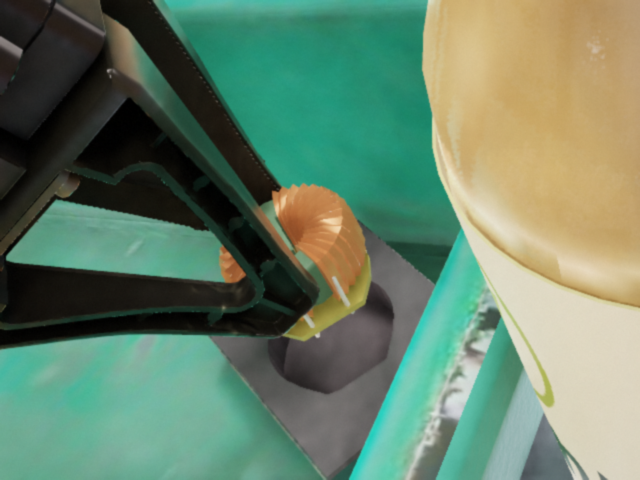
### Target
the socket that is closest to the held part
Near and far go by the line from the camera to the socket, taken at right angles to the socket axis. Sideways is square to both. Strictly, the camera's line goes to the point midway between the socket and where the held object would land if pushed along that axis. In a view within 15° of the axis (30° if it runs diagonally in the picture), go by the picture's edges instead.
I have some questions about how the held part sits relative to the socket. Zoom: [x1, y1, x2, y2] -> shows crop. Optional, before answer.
[120, 80, 440, 400]
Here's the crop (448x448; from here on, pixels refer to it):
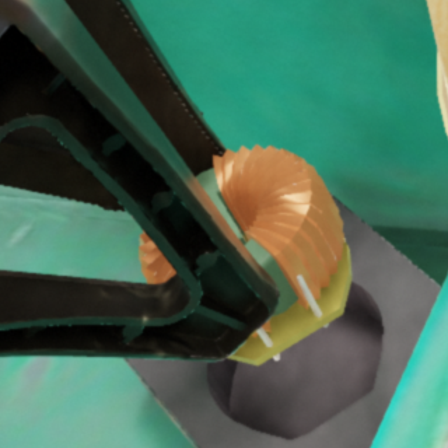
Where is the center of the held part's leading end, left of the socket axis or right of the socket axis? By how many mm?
Right, 2.0 mm
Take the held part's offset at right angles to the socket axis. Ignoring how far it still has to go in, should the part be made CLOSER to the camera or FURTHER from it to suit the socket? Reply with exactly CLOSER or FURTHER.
FURTHER
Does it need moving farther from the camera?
Yes.
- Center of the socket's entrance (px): (293, 349)
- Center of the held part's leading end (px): (262, 276)
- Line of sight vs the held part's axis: 47.1 degrees
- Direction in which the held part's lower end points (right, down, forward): [0.38, 0.64, 0.66]
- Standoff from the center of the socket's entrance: 18.5 mm
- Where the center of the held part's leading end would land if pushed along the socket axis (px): (306, 346)
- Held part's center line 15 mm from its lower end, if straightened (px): (224, 213)
